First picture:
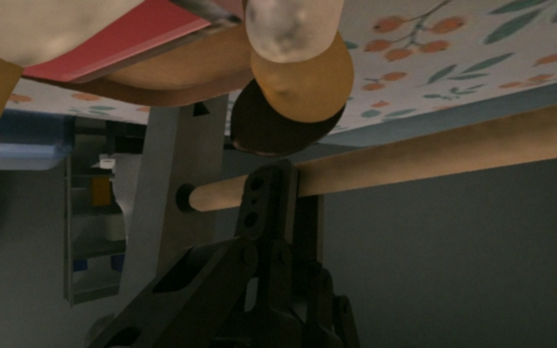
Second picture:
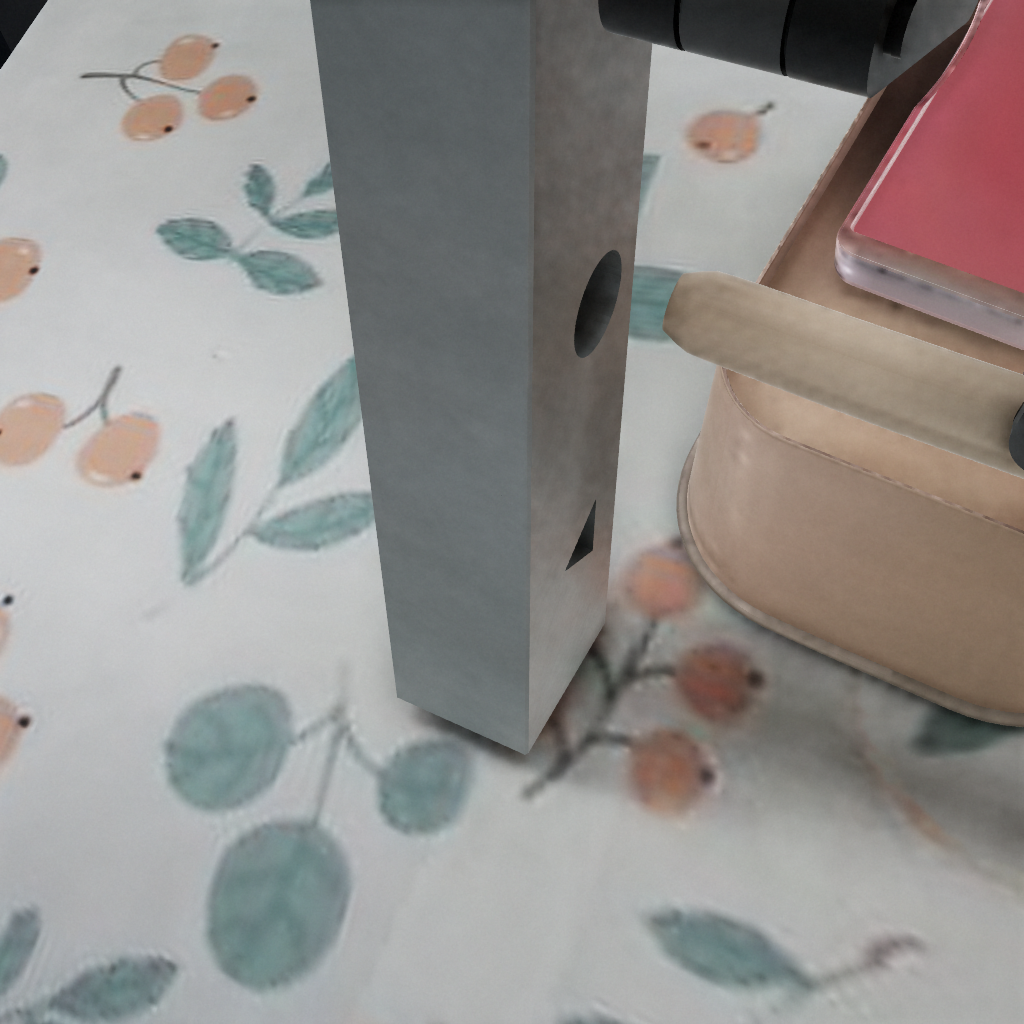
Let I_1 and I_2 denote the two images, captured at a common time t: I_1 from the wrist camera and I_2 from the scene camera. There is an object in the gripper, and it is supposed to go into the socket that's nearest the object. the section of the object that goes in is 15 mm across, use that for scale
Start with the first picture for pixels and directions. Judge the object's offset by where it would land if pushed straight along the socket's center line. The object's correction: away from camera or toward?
Away from the camera.

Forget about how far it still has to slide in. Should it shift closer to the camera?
No

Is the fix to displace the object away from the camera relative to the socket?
Yes

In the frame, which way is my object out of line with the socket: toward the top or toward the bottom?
bottom

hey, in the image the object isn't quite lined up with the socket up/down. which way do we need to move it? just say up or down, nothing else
up

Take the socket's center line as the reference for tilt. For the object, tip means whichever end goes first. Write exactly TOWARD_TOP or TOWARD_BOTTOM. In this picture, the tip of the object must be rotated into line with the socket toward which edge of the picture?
TOWARD_TOP

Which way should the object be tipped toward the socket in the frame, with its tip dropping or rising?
rising

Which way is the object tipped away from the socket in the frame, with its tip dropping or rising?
dropping
